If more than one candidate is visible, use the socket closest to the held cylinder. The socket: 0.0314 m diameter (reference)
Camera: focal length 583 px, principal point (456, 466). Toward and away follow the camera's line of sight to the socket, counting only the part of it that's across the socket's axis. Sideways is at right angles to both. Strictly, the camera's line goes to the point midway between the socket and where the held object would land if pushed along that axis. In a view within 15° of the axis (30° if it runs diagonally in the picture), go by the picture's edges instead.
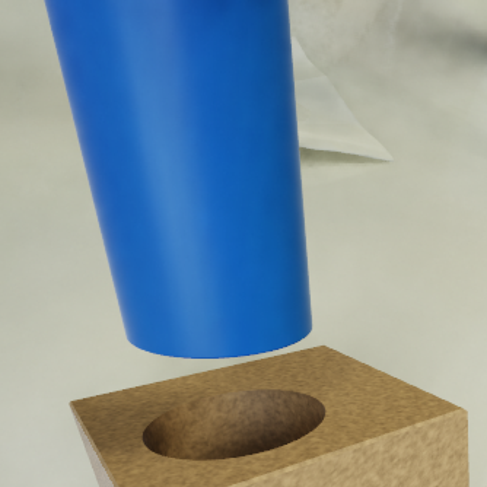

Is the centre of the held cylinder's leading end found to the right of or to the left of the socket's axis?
right

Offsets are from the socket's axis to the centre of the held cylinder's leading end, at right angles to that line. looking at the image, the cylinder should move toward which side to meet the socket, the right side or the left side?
the left side

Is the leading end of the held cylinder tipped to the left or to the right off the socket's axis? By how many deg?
left, 3°

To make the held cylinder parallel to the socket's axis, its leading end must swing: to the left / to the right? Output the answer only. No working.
right

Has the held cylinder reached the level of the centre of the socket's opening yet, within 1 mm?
no
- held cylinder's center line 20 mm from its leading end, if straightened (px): (195, 202)
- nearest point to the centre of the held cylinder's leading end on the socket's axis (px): (218, 334)
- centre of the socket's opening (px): (237, 420)

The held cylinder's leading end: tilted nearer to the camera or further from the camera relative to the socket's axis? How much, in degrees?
further, 4°

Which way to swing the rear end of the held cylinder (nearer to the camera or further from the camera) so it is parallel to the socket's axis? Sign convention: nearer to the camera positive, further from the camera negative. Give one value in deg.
-4

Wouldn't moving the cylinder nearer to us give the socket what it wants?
Yes

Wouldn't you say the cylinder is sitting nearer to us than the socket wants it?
No
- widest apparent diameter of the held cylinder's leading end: 186 px
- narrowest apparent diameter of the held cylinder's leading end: 53 px
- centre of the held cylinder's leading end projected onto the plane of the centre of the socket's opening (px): (242, 413)
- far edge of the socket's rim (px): (231, 392)
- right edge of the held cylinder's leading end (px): (311, 323)
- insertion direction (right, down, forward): [0.03, 0.88, 0.47]
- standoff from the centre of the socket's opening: 16 mm
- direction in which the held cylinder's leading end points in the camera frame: [-0.05, 0.86, 0.51]
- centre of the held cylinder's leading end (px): (223, 329)
